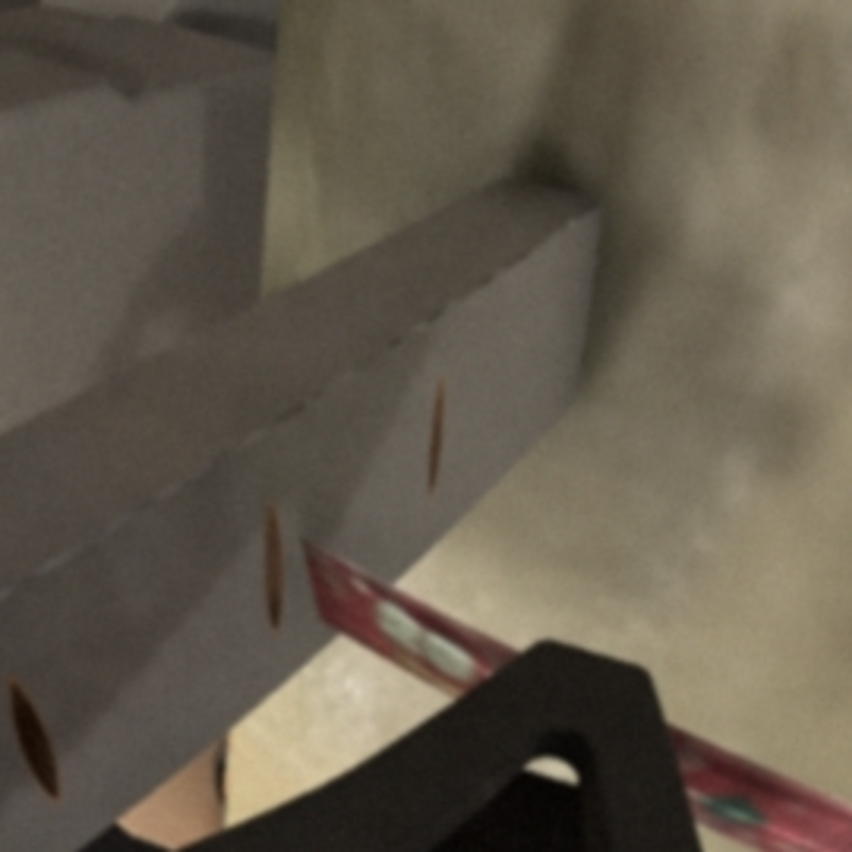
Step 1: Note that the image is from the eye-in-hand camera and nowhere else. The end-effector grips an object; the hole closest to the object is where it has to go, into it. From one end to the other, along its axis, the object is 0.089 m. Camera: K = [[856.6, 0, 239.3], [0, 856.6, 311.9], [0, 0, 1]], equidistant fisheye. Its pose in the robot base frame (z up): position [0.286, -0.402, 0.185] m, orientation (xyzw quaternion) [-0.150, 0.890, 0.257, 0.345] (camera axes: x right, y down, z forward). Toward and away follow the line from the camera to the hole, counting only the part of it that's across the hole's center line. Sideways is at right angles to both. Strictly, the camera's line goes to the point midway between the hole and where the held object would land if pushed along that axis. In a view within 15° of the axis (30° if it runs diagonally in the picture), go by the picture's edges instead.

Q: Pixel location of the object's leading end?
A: (309,581)
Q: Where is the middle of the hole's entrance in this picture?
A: (273,572)
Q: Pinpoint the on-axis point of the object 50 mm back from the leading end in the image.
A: (617,746)
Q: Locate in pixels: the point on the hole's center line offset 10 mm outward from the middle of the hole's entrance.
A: (325,602)
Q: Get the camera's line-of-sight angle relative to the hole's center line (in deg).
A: 60°
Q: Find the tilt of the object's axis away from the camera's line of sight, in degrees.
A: 65°
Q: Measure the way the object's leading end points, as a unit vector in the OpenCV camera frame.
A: [-0.74, -0.29, 0.61]
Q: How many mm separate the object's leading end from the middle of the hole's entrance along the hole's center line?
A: 5.9 mm
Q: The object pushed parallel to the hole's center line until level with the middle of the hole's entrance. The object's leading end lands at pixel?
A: (279,563)
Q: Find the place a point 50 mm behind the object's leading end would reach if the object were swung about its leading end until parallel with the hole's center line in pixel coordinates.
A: (617,745)
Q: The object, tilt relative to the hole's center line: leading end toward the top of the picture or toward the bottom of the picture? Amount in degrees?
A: 0°
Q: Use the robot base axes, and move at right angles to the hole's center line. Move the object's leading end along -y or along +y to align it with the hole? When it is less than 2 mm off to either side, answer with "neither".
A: neither
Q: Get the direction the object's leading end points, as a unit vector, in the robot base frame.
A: [0.99, 0.17, 0.02]
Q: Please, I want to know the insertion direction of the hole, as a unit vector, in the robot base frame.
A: [0.98, 0.20, 0.00]
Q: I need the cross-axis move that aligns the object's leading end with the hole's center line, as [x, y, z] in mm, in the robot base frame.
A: [-0.2, 0.9, 1.2]
